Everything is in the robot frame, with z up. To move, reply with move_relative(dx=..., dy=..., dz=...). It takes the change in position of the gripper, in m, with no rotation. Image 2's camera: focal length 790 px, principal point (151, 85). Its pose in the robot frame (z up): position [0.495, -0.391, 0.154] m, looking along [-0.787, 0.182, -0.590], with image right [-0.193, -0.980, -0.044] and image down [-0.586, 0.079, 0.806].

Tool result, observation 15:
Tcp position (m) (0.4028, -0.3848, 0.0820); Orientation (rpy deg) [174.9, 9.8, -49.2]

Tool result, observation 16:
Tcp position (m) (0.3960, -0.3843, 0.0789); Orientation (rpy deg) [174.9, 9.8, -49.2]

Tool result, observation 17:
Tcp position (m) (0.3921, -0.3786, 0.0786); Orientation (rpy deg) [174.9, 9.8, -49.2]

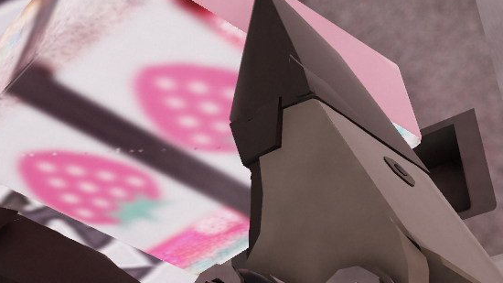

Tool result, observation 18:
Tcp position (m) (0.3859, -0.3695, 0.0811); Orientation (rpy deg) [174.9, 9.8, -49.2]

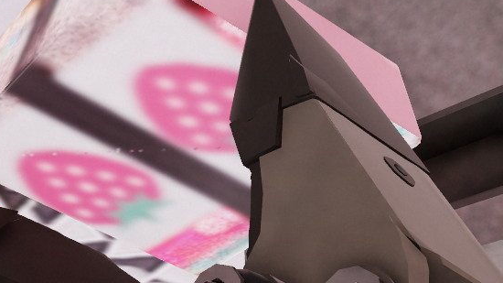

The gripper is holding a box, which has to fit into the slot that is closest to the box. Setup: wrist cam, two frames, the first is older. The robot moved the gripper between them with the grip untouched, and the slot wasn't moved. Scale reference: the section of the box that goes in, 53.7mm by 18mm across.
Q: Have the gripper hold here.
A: move_relative(dx=0.0000, dy=0.0000, dz=0.0000)

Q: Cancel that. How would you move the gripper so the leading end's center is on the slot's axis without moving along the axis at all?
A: move_relative(dx=0.0025, dy=-0.0036, dz=-0.0095)
